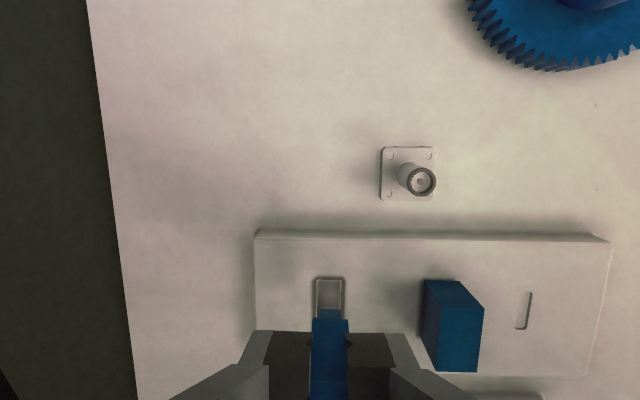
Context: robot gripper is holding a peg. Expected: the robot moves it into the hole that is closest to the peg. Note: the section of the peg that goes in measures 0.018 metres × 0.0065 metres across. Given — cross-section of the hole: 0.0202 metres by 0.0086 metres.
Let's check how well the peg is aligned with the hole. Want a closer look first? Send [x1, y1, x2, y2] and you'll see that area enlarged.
[200, 200, 400, 400]
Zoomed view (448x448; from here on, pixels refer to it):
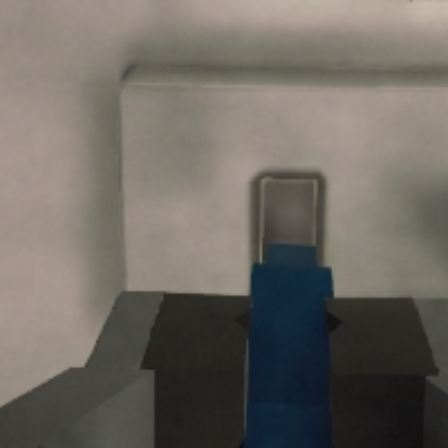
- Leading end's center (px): (291, 309)
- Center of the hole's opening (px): (288, 240)
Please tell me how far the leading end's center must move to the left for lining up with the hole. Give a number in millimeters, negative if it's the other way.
0
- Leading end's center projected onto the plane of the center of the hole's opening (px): (289, 240)
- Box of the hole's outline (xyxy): [259, 178, 318, 300]
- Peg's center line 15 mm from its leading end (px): (290, 380)
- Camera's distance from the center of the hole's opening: 11.9 cm
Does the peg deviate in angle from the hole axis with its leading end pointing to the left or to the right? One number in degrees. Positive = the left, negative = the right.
-0.7
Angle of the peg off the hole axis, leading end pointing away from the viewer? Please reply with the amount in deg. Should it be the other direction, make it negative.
6.9
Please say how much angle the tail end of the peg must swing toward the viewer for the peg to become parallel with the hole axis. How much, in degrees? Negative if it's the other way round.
-6.9
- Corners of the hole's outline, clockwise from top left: (260, 178), (318, 179), (315, 300), (259, 299)
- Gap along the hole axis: 17 mm
